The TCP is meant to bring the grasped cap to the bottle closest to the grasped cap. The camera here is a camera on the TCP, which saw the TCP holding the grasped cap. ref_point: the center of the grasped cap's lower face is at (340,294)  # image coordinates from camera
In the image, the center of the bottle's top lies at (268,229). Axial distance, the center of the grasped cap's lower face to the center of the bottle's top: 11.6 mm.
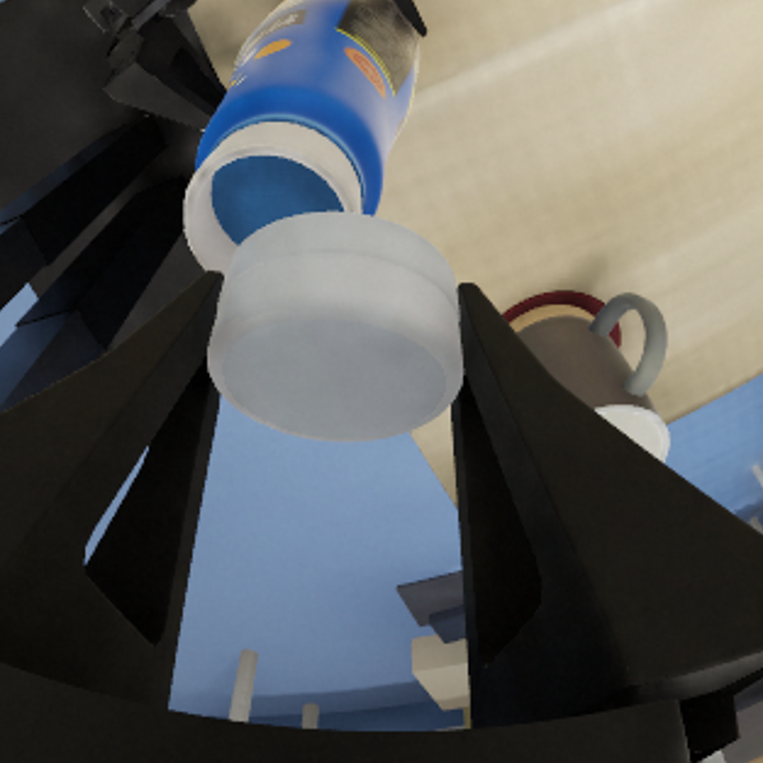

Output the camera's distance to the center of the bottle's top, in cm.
12.6 cm
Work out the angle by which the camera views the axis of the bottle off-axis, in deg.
27 deg
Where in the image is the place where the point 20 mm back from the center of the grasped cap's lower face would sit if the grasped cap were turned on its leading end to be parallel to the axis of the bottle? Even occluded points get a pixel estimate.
(334,360)
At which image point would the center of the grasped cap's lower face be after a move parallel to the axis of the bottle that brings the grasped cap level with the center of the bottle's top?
(343,264)
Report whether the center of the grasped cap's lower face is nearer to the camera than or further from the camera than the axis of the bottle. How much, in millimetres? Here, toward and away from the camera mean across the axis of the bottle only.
further, 3.9 mm
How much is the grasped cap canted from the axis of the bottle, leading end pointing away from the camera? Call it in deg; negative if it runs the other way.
-17
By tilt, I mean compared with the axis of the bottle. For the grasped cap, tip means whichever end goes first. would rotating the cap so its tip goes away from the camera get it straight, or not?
yes
